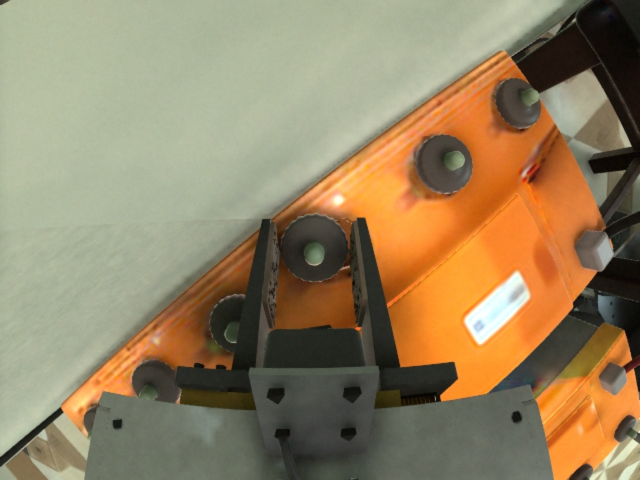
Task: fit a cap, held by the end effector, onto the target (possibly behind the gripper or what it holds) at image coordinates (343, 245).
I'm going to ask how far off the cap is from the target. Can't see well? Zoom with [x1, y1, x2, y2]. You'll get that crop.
[220, 170, 440, 390]
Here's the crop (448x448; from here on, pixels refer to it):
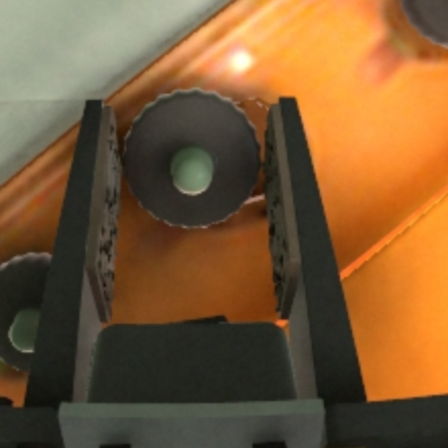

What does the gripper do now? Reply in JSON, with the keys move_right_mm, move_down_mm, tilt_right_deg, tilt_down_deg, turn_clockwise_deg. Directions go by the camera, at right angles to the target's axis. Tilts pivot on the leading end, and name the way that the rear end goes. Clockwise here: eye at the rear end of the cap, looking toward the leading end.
{"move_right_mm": 16.1, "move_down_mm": 0.1, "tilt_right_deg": 1, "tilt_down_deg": -7, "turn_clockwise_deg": 0}

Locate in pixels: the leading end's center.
(192, 155)

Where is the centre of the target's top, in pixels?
(251, 153)

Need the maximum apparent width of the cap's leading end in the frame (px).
136 px

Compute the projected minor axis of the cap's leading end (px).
133 px

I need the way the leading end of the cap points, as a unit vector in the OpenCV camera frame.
[-0.02, -0.19, 0.98]

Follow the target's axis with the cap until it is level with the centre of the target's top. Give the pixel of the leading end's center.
(191, 153)
